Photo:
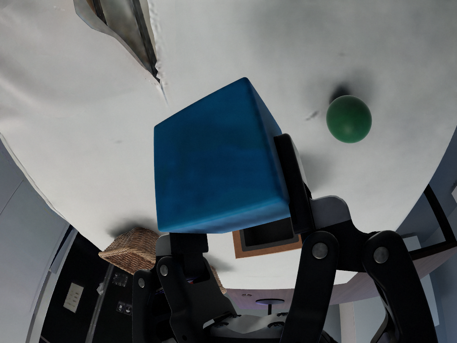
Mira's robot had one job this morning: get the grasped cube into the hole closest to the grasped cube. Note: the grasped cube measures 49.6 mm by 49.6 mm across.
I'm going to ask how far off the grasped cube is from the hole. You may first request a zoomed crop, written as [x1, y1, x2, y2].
[190, 60, 440, 310]
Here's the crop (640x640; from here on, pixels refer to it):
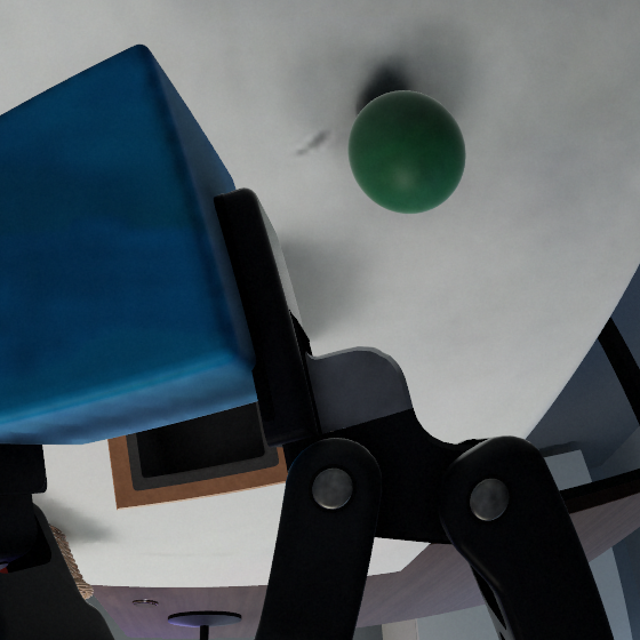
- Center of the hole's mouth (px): [191, 405]
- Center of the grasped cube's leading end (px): [157, 311]
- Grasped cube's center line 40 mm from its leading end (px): [60, 257]
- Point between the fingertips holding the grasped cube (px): [98, 251]
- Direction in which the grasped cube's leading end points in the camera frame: [0.47, 0.25, 0.84]
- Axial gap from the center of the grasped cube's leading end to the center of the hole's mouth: 105.4 mm
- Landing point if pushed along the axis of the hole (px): [258, 376]
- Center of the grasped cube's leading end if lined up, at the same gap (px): [46, 365]
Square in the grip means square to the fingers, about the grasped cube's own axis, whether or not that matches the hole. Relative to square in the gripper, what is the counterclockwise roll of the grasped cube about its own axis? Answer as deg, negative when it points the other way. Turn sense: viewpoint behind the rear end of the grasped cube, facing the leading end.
1
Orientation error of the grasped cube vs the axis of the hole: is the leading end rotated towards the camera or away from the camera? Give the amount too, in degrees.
Away, 1°
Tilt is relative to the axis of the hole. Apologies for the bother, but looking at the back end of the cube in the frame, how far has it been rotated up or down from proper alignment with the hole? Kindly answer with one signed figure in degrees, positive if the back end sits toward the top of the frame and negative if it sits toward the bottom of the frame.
-2°
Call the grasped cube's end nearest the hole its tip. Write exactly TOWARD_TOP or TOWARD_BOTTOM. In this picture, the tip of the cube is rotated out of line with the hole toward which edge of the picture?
TOWARD_TOP
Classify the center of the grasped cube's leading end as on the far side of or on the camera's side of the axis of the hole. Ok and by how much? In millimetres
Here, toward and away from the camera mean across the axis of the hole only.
Camera's side, 21.7 mm
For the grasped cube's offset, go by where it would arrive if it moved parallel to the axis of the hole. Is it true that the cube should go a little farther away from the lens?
Yes
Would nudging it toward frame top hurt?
Yes
